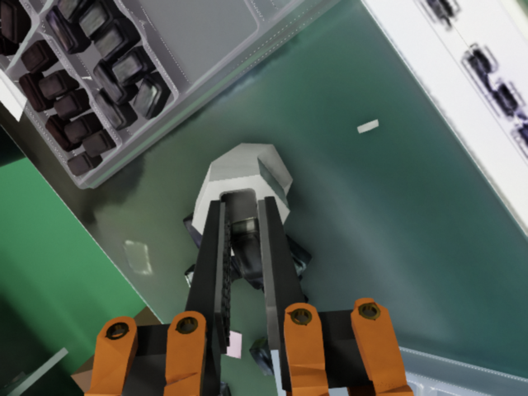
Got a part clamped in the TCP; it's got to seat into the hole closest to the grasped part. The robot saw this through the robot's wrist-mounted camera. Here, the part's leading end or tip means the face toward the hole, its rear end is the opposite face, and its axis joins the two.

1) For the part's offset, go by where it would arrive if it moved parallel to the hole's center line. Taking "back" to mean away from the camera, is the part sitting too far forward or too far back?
too far back

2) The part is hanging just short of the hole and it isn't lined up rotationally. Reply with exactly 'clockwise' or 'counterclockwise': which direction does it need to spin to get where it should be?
clockwise

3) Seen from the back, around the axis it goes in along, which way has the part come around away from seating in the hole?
Counterclockwise

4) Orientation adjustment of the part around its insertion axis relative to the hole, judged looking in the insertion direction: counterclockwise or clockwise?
clockwise

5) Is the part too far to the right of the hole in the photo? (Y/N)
Y

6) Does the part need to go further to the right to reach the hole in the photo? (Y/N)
N

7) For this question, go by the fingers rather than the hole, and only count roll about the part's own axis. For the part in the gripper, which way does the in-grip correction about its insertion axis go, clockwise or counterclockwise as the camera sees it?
clockwise

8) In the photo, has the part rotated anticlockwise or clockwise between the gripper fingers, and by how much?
It has rotated 12° anticlockwise between the fingers.

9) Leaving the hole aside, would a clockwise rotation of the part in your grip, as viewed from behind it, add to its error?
No

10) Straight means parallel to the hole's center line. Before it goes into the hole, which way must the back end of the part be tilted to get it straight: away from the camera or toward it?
The back end must be tilted 7° toward the camera.

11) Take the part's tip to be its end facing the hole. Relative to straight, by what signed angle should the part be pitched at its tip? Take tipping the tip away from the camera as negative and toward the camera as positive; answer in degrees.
-7°
